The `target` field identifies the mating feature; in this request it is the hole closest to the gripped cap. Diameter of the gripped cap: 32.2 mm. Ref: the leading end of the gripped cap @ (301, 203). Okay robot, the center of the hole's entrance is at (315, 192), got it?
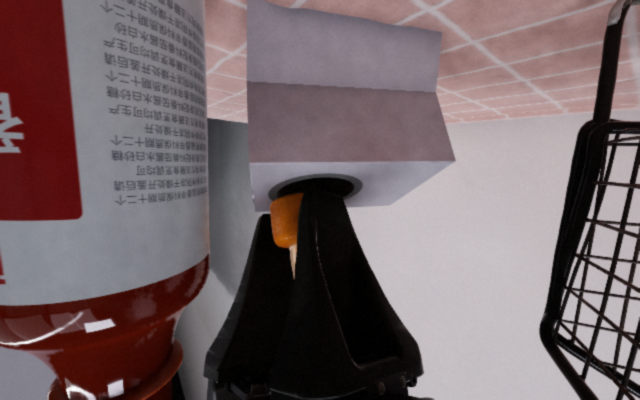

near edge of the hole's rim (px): (315, 177)
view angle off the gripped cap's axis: 71.9°
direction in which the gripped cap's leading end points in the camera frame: [-0.13, -0.94, 0.31]
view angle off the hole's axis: 70.8°
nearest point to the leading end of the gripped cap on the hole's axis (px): (316, 194)
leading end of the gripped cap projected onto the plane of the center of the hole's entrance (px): (301, 201)
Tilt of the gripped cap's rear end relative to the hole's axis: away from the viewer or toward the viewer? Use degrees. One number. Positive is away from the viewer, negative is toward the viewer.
-0.9
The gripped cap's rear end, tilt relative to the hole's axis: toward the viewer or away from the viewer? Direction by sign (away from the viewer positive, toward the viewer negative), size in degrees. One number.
-0.9
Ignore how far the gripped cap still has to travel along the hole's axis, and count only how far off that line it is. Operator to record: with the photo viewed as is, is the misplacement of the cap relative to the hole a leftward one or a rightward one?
Leftward
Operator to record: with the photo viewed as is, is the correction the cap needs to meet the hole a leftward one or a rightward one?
Rightward
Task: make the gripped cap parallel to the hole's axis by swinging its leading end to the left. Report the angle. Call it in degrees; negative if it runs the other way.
-1.2
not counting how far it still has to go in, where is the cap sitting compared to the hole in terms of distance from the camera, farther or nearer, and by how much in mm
farther, 11.3 mm
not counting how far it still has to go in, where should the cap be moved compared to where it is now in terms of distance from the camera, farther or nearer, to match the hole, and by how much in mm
nearer, 11.3 mm
